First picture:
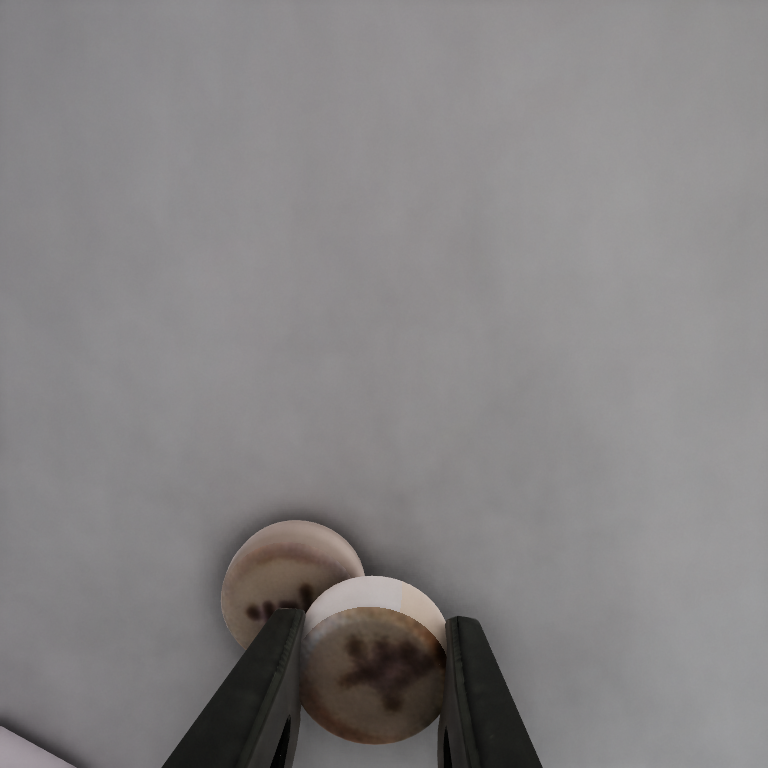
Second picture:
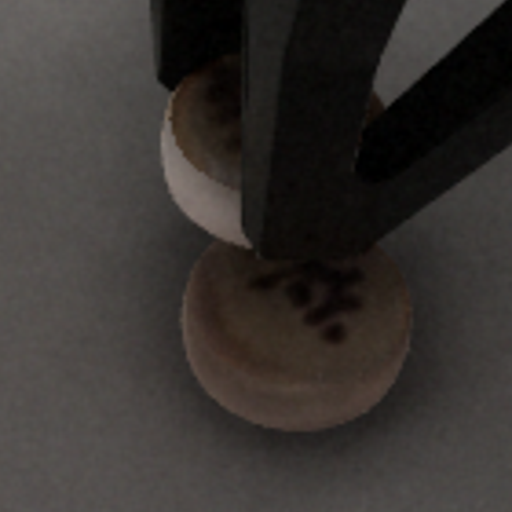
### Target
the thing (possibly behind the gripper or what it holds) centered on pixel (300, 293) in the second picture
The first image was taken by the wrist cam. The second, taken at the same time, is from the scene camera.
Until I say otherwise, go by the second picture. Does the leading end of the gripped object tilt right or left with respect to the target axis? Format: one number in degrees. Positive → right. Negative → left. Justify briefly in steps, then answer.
Leading end at [273, 174]
10 mm back along its center line: [280, 114]
If it were straight, that would be at [278, 114]
The difference has a component of 1.5 px right
At about 8.79 px/mm, that's 1.5 / 8.79 = 0.2 mm
Its back end leans asin(0.2 / 10) = 1° that way, so its leading end points left
=> -1
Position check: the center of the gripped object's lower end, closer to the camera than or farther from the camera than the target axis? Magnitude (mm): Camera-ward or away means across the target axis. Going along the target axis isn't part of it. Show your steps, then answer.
The second picture: leading end at [273, 174], target at [300, 293]
The first picture: leading end at [375, 639], target at [289, 608]
Let g be the gap along the axis, d the offset away from the second picture's camera, and s the offset to the right in the second picture
s ≈ -4.6 mm
In the second picture it looks 13.7 mm out along the axis: 0.62 g + 0.78 d + 0.02 s = 13.7
In the first picture it looks 15.9 mm across the axis (right is positive): 0.98 d - 0.19 s = 15.9
Solving: g = 3.0 mm, d = 15.3 mm
=> 15.3 mm farther
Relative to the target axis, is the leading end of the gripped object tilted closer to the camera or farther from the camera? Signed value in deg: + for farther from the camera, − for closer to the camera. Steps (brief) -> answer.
If it were straight, the gripped object would be seen about 44° from end-on
It's seen about 44° from end-on
Its back end leans 44 - 44 = 0°
=> 0
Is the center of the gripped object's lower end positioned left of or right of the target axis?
left
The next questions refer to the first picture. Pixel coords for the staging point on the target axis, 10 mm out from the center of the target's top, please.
[277, 644]
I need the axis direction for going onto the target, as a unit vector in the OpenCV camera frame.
[0.04, -0.19, 0.98]
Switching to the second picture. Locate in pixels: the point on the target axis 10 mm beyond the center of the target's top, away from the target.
[307, 235]
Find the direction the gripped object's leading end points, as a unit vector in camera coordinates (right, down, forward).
[-0.09, 0.59, 0.81]
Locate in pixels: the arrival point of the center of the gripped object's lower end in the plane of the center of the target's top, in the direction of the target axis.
[271, 191]
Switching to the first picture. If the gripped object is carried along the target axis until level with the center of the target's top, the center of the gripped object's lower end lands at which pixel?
[375, 629]
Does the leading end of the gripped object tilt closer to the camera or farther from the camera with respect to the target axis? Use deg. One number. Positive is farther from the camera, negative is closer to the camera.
-1
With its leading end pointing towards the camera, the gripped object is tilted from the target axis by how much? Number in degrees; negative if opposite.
1
